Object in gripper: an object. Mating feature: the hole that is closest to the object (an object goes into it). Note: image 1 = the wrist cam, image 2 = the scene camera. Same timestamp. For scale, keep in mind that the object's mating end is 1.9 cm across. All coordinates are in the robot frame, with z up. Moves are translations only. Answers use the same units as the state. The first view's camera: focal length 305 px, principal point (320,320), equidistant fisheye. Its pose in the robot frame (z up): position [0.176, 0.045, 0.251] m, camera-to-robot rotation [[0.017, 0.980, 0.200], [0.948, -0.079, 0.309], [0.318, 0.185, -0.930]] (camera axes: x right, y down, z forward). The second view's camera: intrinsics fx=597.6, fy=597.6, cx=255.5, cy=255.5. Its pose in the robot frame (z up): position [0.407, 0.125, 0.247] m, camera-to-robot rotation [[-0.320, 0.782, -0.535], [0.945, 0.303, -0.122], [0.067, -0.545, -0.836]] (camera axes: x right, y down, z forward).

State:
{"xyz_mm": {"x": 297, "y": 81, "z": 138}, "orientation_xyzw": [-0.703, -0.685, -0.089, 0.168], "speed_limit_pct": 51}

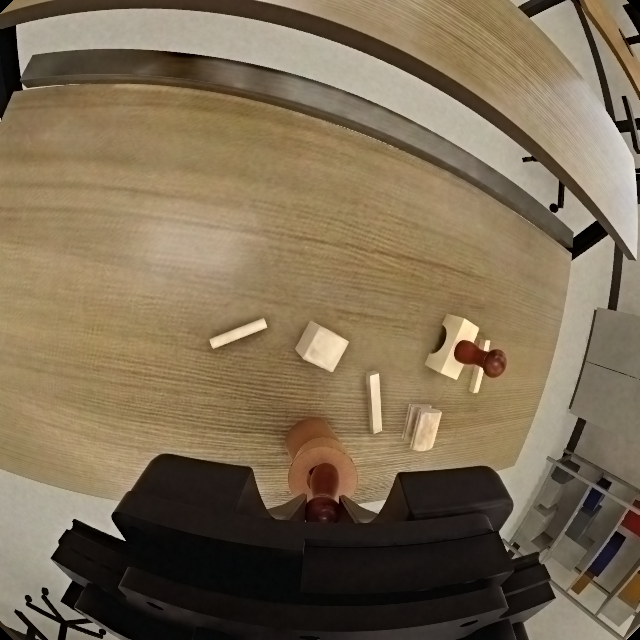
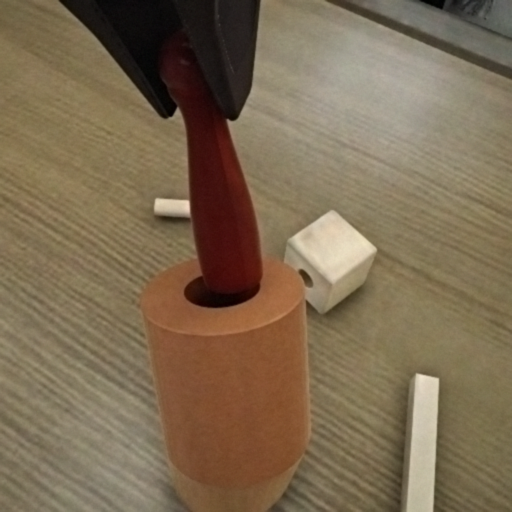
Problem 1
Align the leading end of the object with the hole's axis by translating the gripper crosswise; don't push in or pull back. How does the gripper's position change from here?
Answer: {"x": 4, "y": -3, "z": 1}
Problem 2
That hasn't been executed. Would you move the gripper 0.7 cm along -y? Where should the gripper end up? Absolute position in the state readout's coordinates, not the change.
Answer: {"x": 297, "y": 74, "z": 138}
